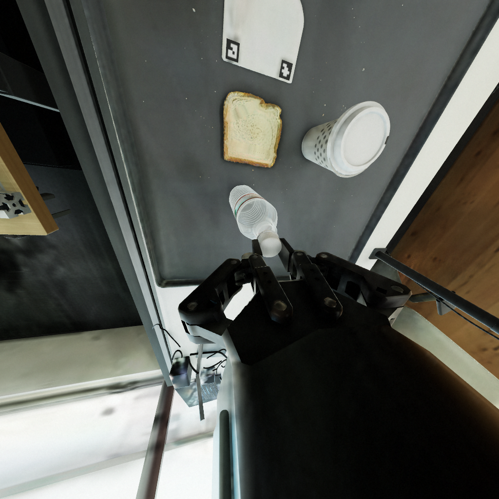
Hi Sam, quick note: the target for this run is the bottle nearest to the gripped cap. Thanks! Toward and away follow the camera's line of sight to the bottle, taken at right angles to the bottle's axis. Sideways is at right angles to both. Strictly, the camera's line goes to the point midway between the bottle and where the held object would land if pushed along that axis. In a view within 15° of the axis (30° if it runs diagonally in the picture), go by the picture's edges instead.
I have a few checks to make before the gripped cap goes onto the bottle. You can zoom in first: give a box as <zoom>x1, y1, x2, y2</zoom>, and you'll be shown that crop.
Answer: <zoom>230, 190, 330, 290</zoom>
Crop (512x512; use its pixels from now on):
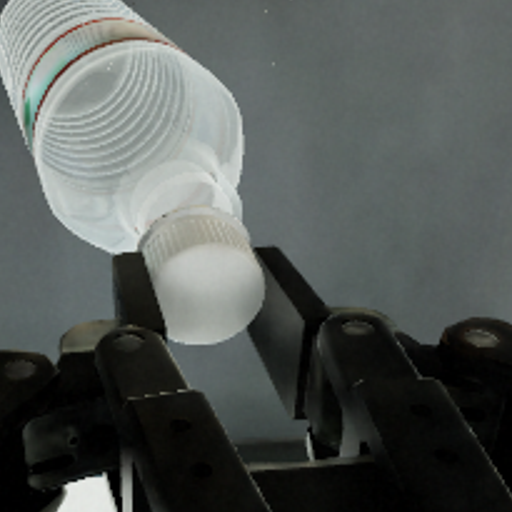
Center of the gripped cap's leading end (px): (191, 258)
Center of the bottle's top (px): (188, 224)
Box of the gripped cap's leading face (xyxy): [131, 204, 251, 308]
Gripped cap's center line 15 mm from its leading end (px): (205, 295)
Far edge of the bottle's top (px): (210, 257)
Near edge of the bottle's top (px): (166, 190)
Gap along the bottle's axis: 1.15 cm
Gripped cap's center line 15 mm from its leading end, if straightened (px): (212, 292)
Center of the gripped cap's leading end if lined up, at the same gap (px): (203, 247)
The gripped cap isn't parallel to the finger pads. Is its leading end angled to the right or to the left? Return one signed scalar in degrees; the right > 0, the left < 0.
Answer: -1
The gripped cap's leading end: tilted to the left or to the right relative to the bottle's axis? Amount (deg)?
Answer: Right, 6°
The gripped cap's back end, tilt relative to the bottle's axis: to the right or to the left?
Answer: Left
